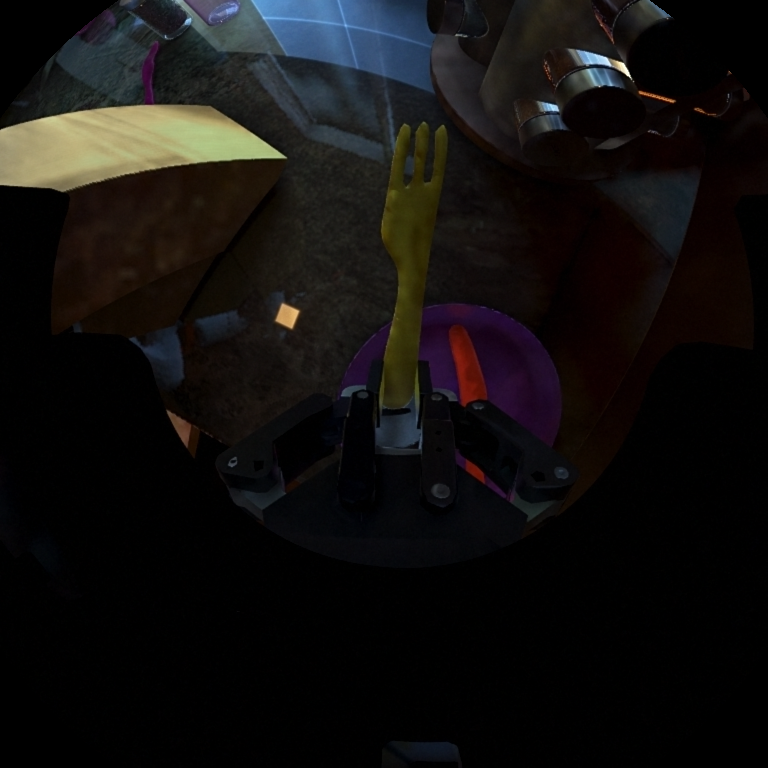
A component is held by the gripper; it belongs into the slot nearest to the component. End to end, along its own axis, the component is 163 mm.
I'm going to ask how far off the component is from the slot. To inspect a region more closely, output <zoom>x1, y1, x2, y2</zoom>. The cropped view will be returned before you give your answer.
<zoom>320, 310, 460, 450</zoom>
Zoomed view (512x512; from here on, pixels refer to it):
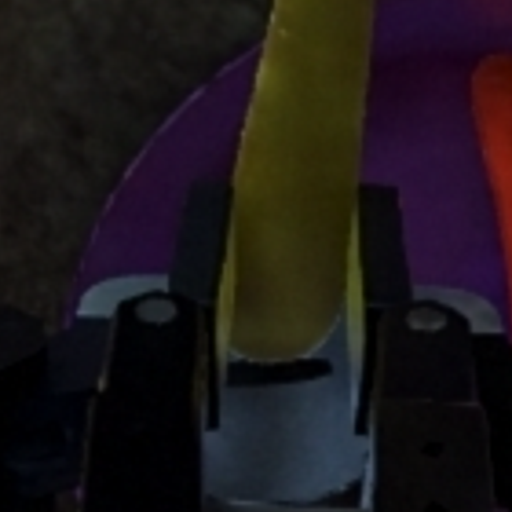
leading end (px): (270, 359)
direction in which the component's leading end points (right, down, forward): [-0.05, 0.71, 0.71]
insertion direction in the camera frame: [0.06, 0.72, 0.70]
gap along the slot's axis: 0.3 cm
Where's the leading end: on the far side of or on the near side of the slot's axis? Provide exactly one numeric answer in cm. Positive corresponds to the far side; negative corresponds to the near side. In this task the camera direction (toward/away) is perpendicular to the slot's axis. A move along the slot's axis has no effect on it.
0.0
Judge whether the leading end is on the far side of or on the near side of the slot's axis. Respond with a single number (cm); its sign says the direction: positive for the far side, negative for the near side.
0.0
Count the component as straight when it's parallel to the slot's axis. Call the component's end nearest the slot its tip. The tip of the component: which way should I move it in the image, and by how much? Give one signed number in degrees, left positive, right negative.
-6°
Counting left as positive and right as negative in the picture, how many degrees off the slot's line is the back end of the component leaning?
-6°
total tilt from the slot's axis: 6°
